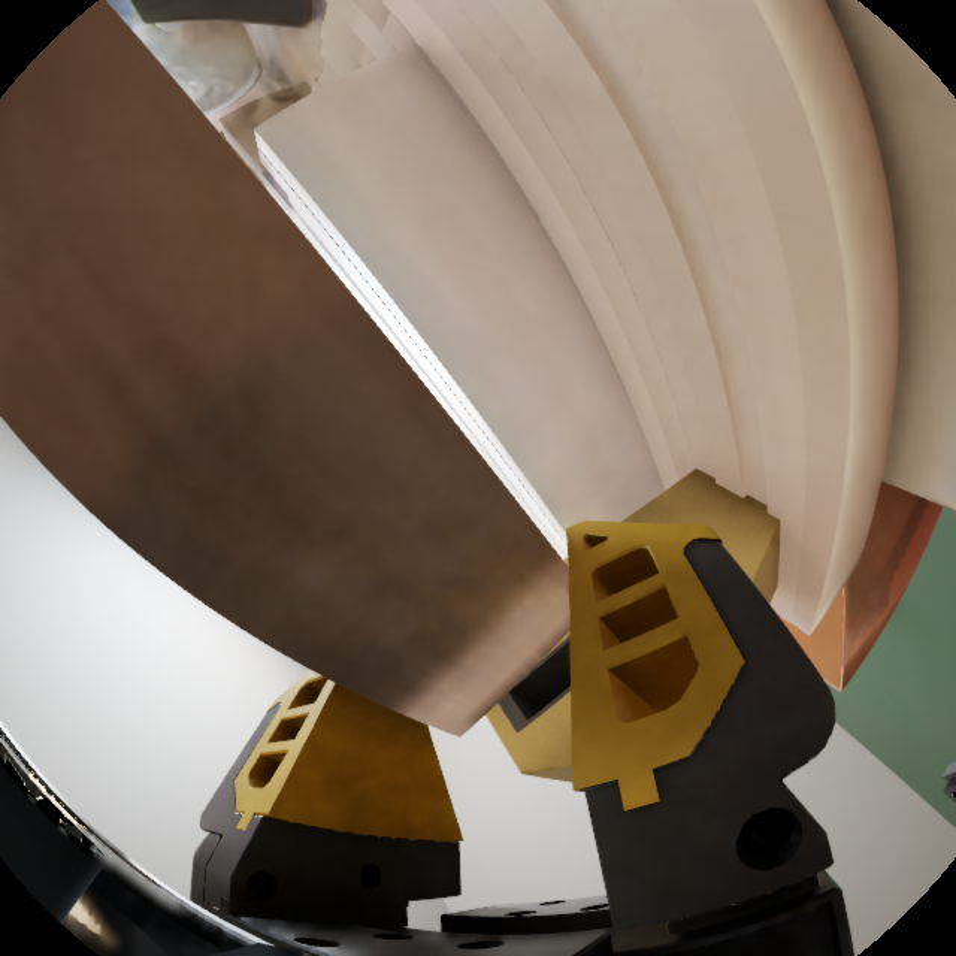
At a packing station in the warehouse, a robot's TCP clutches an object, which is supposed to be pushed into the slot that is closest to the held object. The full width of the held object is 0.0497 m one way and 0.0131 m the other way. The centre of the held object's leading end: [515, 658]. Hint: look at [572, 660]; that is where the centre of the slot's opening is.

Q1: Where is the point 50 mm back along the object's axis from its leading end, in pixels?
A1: [384, 557]
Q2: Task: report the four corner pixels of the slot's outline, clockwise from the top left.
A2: [508, 692], [614, 598], [639, 622], [527, 720]
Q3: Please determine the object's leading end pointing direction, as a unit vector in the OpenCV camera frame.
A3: [0.54, 0.65, 0.54]
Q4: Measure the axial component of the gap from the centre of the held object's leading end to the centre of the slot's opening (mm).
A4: 39.8 mm
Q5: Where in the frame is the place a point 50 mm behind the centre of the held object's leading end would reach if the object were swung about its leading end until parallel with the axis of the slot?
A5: [386, 562]
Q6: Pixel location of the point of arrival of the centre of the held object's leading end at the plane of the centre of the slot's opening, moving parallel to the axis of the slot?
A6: [569, 695]
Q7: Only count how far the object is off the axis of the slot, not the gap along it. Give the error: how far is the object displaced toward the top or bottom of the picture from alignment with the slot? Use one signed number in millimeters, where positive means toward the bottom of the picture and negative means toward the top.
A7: +12.7 mm
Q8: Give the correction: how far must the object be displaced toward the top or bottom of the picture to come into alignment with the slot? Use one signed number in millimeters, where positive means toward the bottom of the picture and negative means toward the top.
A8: -12.7 mm
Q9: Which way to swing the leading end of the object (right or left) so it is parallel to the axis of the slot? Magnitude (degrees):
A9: left, 1°
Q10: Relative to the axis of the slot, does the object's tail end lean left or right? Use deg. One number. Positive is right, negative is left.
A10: -1
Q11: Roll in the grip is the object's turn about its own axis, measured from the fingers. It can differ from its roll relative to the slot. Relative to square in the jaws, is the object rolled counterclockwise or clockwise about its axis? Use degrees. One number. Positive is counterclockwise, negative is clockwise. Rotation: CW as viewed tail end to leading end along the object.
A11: 30
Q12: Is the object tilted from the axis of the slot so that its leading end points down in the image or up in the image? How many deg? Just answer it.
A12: down, 2°
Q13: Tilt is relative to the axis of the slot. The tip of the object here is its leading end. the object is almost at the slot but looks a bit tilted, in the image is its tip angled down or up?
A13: its tip is angled down.
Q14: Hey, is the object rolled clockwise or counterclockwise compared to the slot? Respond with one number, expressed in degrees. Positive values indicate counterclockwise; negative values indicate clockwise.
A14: 6
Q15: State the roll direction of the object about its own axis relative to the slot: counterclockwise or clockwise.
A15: counterclockwise
